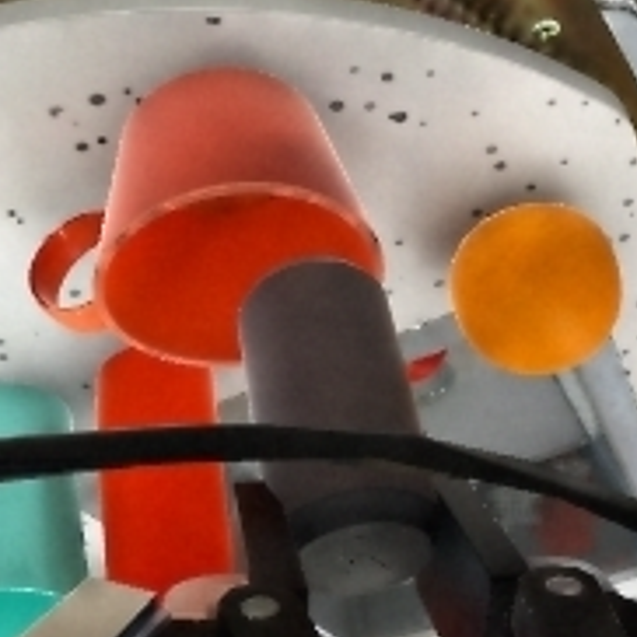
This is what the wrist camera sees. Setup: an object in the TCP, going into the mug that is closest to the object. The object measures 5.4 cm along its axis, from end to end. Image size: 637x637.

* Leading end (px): (310, 301)
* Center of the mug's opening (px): (239, 286)
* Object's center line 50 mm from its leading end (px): (356, 538)
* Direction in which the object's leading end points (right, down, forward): [-0.05, -0.79, 0.61]
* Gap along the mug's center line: 14.4 mm
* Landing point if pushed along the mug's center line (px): (299, 241)
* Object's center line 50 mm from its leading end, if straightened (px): (349, 553)
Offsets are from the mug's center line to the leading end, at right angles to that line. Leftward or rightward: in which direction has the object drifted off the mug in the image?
Rightward
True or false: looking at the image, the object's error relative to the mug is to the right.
True
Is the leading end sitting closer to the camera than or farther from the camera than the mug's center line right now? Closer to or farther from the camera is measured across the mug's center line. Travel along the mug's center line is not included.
Closer
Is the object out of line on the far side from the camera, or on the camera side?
On the camera side, 10.8 mm.
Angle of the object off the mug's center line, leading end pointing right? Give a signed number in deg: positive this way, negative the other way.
-1
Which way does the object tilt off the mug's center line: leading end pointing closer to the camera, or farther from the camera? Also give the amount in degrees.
Farther, 6 deg
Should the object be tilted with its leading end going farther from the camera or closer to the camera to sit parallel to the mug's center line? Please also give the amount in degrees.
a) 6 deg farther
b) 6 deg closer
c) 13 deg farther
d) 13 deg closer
b
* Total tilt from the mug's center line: 6 deg
